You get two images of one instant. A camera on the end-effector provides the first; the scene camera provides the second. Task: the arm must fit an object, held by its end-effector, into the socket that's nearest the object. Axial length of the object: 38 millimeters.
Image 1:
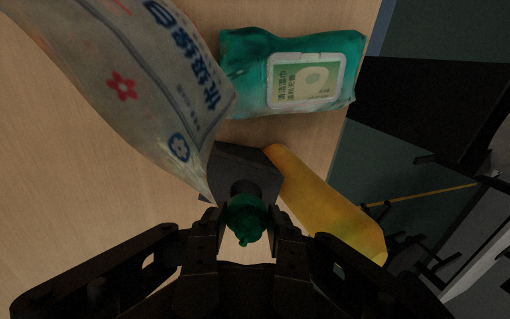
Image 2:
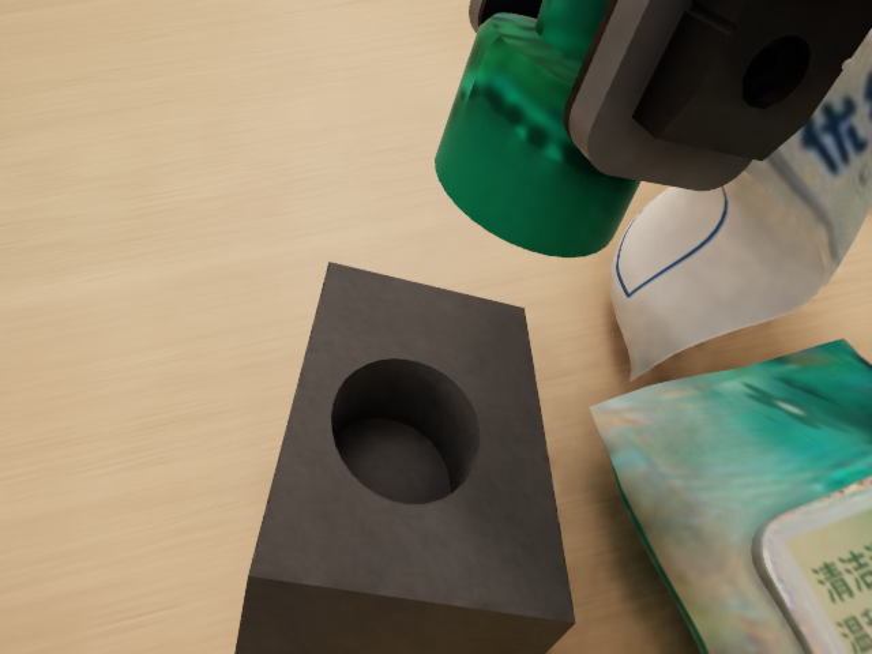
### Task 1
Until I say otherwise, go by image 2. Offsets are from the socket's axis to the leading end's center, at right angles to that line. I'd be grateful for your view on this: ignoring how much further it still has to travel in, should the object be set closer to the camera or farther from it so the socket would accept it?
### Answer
closer
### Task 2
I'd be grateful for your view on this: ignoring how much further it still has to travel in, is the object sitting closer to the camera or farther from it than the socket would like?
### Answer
farther
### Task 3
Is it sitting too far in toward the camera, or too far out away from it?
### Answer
Too far out away from it
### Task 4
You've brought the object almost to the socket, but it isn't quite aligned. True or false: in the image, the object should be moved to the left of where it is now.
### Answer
True
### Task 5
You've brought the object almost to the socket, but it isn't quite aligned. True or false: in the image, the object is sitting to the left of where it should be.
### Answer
False
